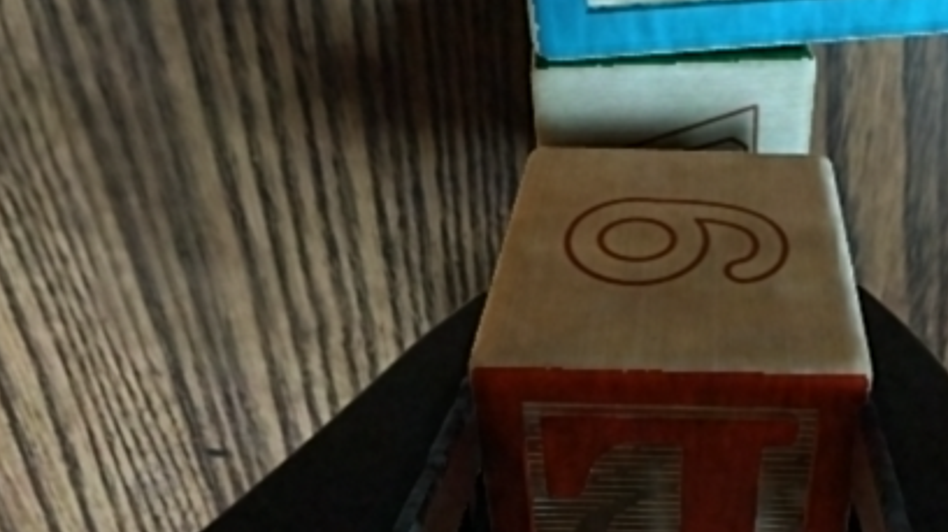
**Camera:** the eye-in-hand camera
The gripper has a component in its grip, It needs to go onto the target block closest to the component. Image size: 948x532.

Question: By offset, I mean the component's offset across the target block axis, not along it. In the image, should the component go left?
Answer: No
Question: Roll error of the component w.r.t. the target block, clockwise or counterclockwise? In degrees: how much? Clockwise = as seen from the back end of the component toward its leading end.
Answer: Clockwise, 1 deg
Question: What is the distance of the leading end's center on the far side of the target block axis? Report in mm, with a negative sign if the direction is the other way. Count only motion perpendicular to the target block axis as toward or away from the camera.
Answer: +5.4
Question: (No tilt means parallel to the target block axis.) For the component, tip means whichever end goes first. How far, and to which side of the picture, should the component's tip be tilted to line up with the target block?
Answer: 7° to the left
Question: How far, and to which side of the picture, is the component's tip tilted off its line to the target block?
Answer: 7° to the right
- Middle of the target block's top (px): (676, 182)
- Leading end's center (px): (678, 261)
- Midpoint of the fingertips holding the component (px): (676, 367)
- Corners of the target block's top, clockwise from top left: (528, 67), (819, 56), (800, 279), (548, 294)
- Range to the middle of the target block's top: 10.5 cm
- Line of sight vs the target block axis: 35 deg
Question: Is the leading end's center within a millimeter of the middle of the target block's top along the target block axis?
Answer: No
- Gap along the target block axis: 7.0 mm
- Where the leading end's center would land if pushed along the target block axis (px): (673, 222)
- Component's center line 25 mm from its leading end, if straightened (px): (705, 451)
